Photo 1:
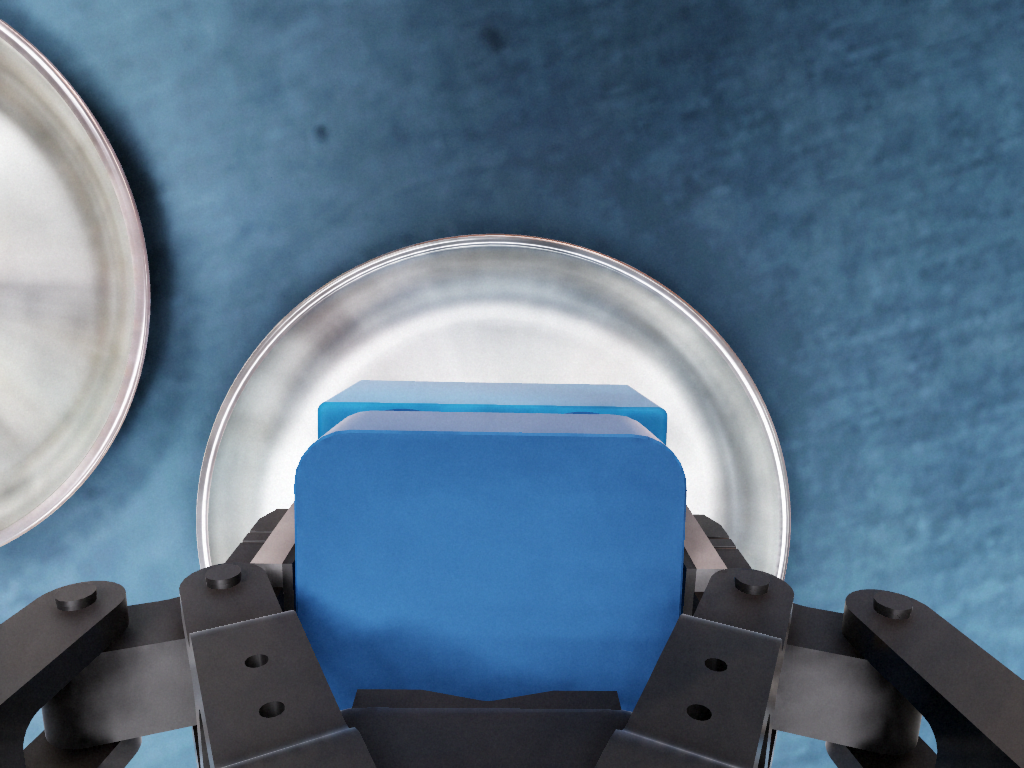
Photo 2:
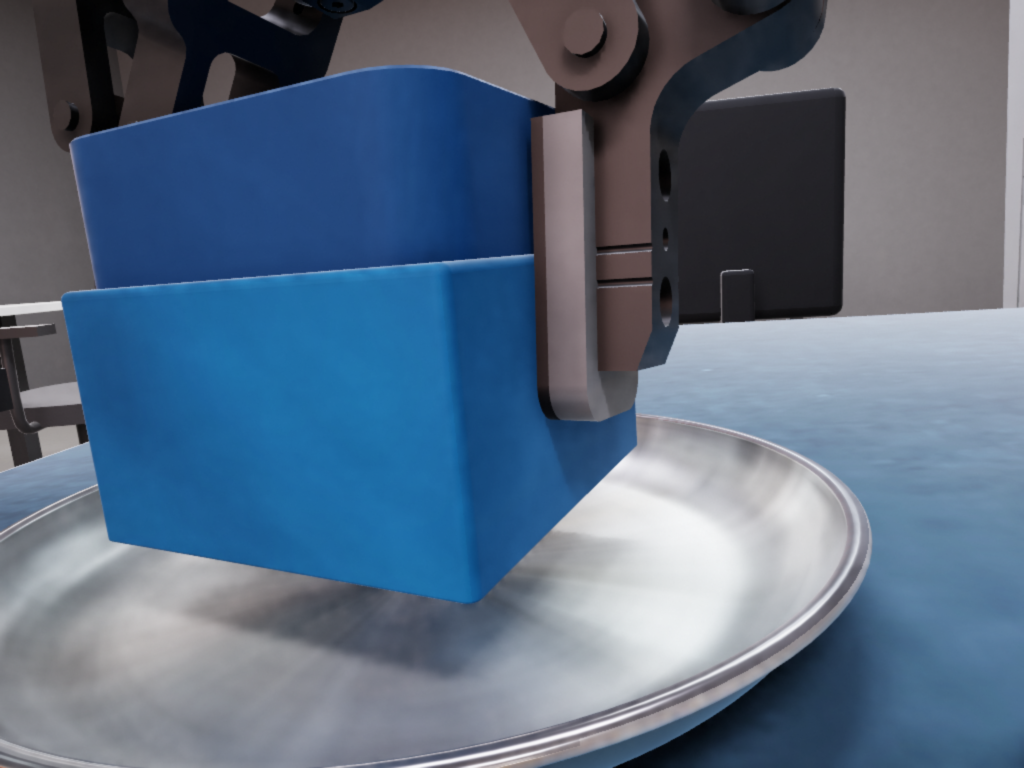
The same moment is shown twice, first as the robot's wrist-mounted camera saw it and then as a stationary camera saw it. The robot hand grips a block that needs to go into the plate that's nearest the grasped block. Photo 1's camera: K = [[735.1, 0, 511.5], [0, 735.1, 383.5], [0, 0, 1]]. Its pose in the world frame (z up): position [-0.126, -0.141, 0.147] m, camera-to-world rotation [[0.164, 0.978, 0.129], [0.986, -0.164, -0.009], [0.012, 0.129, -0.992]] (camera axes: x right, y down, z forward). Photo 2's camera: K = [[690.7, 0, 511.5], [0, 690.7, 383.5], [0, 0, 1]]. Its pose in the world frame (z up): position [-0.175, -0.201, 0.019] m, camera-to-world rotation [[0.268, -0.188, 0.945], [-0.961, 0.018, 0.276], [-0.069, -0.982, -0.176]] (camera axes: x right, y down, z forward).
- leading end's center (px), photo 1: (492, 516)
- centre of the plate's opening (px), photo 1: (496, 536)
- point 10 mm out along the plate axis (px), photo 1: (495, 551)
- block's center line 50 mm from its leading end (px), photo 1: (489, 607)
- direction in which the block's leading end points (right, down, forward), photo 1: [-0.02, -0.12, 0.99]
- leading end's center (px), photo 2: (403, 487)
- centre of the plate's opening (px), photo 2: (419, 493)
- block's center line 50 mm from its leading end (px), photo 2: (367, 173)
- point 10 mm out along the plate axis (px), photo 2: (414, 438)
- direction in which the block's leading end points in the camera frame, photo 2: [0.08, 0.98, 0.18]
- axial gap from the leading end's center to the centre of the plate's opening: 3.2 mm
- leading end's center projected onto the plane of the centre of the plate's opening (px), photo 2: (404, 505)
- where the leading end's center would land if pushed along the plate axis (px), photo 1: (492, 512)
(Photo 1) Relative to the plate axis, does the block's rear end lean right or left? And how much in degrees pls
0°
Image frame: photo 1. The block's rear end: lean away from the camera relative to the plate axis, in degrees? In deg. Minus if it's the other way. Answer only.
-1
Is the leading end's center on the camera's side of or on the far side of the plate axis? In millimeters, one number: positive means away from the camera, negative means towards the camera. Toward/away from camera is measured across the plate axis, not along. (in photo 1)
-5.8
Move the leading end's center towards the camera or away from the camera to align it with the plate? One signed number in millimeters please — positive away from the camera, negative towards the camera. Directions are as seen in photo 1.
+5.8
